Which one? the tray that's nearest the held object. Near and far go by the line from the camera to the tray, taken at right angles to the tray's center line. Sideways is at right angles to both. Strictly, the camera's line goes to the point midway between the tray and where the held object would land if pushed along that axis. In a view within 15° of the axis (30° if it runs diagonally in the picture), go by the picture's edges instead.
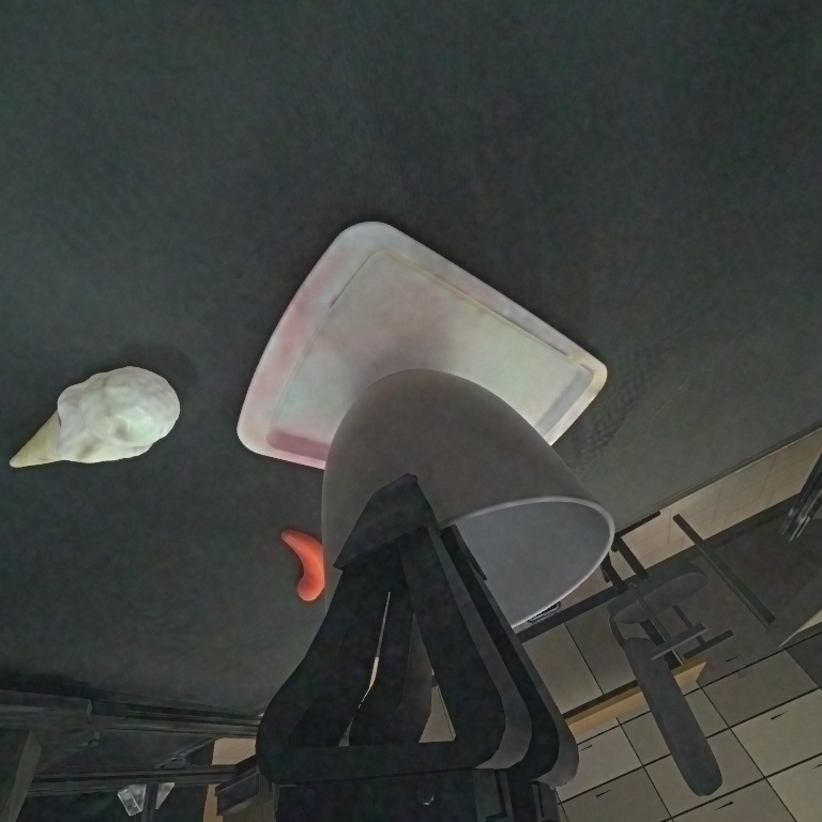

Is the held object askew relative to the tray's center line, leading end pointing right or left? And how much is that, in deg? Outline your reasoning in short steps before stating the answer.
Leading end at (407, 419)
50 mm back along its center line: (432, 482)
If it were straight, that would be at (434, 482)
The difference has a component of 1.4 px left
At about 1.91 px/mm, that's 1.4 / 1.91 = 0.7 mm
Its rear end leans asin(0.7 / 50) = 1° that way, so its leading end points right
Answer: 1° right
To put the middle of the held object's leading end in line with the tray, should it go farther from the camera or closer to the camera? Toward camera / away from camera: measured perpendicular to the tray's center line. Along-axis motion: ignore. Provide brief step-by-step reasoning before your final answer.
Leading end at (407, 419), tray at (445, 407)
Gap along the axis ≈ 5.2 mm
Pushed straight in, it lands at (405, 414)
Its miss has a component of 11.1 px closer to the camera
Scale that way ≈ 1.12 px/mm
Offset = 11.1 / 1.12 = 9.9 mm
Answer: farther
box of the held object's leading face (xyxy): [343, 367, 467, 463]
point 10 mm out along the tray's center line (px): (450, 417)
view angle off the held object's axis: 45°
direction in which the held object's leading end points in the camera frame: [-0.27, -0.64, 0.72]
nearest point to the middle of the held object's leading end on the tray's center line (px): (448, 412)
